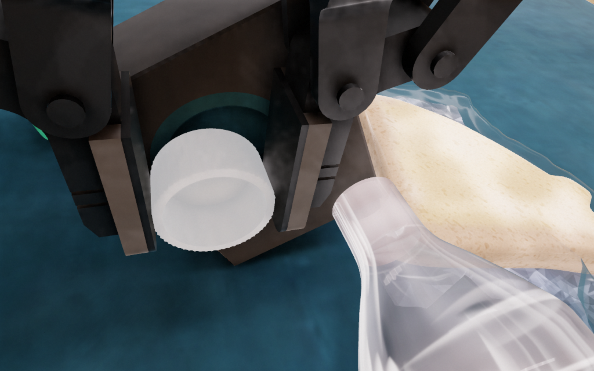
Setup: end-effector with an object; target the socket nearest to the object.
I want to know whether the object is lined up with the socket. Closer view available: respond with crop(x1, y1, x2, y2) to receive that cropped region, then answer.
crop(50, 30, 330, 310)
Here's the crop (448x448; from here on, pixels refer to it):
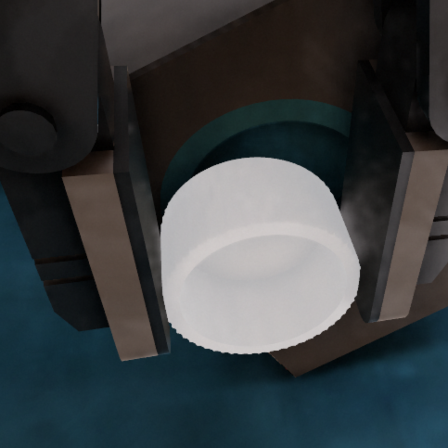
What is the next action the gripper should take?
Move the object 6.3 mm right and 1.6 mm towards the camera. Then push it straight in.
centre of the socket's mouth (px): (283, 199)
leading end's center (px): (252, 222)
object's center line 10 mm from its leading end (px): (259, 261)
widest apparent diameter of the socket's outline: 189 px
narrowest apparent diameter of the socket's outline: 141 px
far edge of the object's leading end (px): (266, 277)
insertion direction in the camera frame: [-0.29, -0.70, 0.65]
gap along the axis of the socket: 2.3 mm
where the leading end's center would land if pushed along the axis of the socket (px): (250, 213)
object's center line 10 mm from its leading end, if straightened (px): (260, 262)
